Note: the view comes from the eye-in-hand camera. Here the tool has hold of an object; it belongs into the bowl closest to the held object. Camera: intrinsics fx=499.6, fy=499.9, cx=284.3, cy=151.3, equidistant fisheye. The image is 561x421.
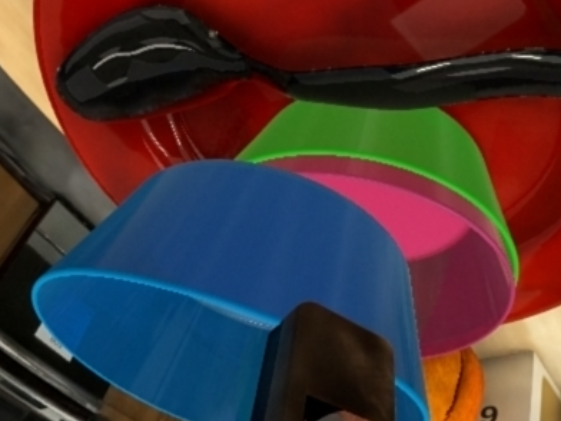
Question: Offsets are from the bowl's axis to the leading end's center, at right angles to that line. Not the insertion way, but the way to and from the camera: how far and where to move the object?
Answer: 10.0 mm farther from the camera
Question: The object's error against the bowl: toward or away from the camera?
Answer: Toward
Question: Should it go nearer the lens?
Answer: No
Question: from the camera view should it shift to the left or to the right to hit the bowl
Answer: to the right
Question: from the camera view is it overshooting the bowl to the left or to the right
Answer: to the left
